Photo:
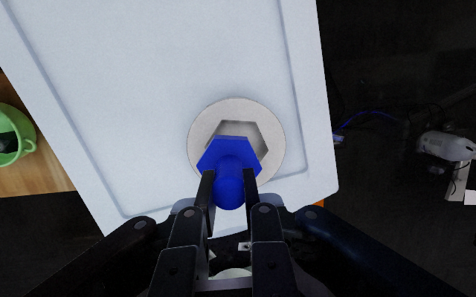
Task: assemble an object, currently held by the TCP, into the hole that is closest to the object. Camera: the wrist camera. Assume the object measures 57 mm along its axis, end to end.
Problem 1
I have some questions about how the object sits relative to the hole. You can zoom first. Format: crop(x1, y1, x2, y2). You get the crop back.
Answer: crop(150, 90, 280, 220)
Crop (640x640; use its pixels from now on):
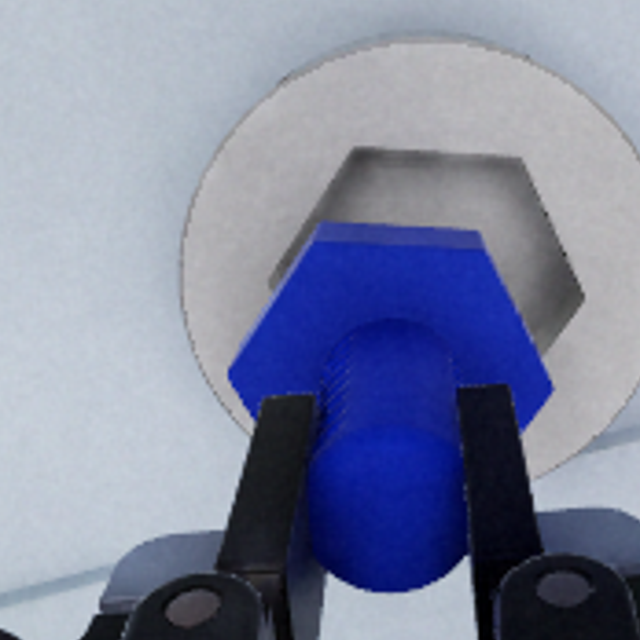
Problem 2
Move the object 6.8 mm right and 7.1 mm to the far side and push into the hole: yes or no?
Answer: No. That move goes the wrong way. Shift the object 6.8 mm right and 7.1 mm to the near side. Then slide it straight in.
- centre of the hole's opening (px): (427,290)
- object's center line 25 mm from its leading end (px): (392,413)
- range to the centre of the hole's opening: 17.4 cm
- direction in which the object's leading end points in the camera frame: [-0.04, -0.30, 0.95]
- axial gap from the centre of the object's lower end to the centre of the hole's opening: 11.3 mm
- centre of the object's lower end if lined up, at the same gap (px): (430,311)
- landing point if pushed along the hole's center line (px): (392,329)
